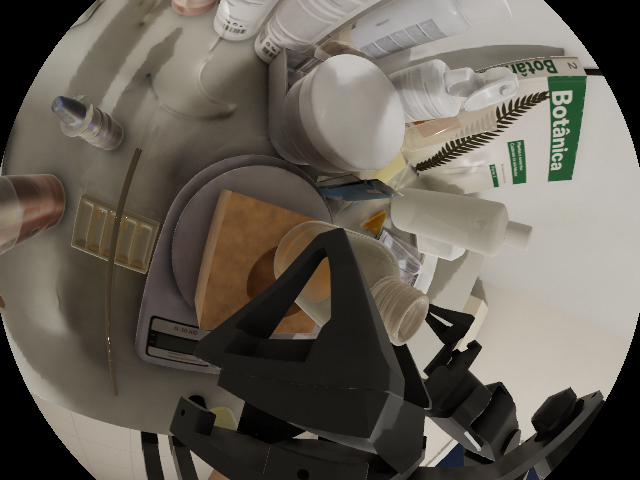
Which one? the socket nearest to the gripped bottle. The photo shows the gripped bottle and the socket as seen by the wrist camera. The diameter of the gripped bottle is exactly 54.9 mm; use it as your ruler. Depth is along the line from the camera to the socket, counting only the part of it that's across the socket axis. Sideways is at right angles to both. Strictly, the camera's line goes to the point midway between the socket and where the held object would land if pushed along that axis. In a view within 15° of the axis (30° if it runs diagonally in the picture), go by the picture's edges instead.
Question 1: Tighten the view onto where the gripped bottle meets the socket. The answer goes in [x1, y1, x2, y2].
[200, 140, 450, 390]
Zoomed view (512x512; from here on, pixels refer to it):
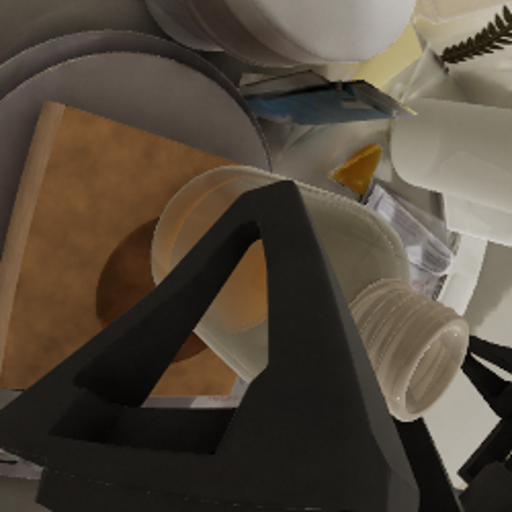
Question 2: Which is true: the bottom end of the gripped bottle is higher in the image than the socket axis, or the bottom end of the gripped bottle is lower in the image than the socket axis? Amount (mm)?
Higher, 22.8 mm
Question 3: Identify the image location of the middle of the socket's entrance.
(176, 293)
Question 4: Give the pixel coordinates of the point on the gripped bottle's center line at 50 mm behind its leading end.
(323, 305)
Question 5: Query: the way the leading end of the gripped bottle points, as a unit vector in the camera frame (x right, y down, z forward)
[-0.55, -0.25, 0.80]
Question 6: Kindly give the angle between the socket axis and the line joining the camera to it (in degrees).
35 degrees
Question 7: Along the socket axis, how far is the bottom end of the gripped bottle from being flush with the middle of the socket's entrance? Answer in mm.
2.6 mm
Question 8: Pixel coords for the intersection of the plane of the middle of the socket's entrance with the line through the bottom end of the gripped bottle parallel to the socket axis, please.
(219, 241)
